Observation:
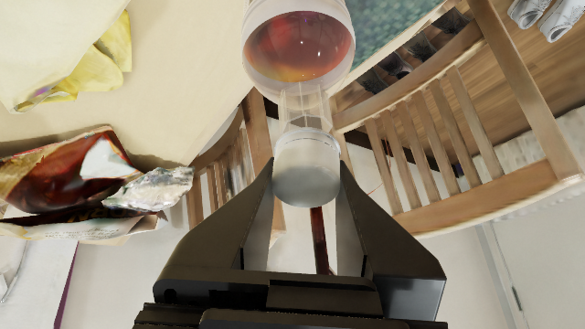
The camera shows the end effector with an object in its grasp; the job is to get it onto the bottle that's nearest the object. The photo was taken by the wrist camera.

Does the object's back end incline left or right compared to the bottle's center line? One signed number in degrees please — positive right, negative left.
-6

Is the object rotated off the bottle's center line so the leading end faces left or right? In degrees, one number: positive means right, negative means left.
6

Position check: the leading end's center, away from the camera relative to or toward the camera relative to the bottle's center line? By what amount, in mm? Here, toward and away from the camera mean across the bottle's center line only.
3.1 mm away

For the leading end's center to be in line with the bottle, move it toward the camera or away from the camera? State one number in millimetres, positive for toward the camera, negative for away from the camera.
3.1

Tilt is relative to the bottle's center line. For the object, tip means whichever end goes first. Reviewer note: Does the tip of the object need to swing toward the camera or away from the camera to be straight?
The tip needs to swing 15° toward the camera.

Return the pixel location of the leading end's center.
[307, 151]

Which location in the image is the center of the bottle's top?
[306, 130]

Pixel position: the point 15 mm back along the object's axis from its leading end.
[306, 174]

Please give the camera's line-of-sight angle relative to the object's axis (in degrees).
46

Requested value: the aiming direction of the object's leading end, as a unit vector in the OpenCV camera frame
[0.05, -0.74, 0.67]

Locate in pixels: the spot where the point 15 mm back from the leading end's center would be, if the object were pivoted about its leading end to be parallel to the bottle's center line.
[310, 179]

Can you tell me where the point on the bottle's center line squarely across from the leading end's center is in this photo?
[308, 148]
